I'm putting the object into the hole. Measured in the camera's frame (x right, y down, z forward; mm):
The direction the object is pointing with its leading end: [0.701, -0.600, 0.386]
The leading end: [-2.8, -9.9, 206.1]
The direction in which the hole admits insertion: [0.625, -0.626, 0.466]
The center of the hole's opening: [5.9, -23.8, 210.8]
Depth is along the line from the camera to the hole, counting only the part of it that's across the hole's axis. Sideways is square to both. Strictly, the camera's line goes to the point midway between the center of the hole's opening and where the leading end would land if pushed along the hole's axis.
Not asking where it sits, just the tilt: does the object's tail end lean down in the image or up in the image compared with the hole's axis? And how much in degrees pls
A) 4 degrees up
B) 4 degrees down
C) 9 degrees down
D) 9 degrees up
A

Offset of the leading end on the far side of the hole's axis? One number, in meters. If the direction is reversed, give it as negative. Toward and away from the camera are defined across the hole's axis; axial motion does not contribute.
0.003

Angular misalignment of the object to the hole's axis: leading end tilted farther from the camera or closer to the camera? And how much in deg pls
Closer, 5 degrees

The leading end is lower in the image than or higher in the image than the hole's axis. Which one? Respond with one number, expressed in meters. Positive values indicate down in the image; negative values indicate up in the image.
0.004
